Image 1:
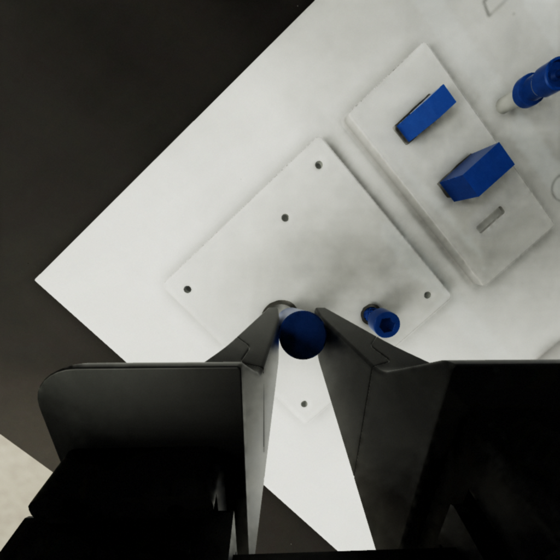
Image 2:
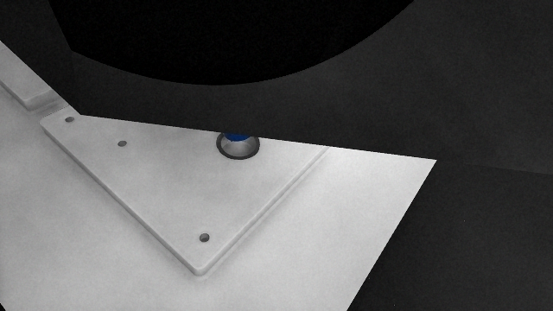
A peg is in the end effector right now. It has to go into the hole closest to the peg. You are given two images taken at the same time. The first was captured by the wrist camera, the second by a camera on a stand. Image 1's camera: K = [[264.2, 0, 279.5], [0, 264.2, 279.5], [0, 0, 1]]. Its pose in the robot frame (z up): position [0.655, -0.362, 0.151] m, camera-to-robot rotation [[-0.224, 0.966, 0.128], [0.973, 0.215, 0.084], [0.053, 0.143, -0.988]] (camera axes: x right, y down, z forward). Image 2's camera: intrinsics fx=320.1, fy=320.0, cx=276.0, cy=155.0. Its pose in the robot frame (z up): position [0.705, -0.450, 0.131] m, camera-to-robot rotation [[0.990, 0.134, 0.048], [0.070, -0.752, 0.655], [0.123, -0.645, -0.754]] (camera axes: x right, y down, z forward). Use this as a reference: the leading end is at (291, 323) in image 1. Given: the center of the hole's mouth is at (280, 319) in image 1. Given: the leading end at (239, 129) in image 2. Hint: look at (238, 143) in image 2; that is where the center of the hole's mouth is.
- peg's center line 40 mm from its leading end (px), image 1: (300, 332)
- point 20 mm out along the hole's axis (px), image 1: (283, 332)
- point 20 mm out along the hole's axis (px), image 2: (240, 112)
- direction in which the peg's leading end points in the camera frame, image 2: [0.10, 0.61, 0.79]
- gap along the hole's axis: 4.2 mm
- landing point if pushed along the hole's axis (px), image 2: (239, 135)
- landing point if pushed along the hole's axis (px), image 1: (290, 320)
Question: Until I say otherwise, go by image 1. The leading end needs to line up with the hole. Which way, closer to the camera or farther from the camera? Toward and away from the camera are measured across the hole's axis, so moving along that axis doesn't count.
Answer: closer
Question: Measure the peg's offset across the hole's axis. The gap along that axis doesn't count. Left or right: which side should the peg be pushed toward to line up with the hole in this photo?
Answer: left
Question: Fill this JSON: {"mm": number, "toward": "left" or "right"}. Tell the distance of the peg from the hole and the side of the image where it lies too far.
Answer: {"mm": 5.0, "toward": "right"}
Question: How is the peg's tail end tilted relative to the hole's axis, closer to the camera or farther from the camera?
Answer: closer
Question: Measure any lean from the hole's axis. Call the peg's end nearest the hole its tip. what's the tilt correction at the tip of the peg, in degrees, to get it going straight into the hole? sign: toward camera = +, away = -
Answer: +13°
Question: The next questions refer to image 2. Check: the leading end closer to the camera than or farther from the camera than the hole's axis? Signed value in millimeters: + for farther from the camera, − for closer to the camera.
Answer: 5.3
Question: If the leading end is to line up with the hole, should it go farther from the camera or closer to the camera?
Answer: closer
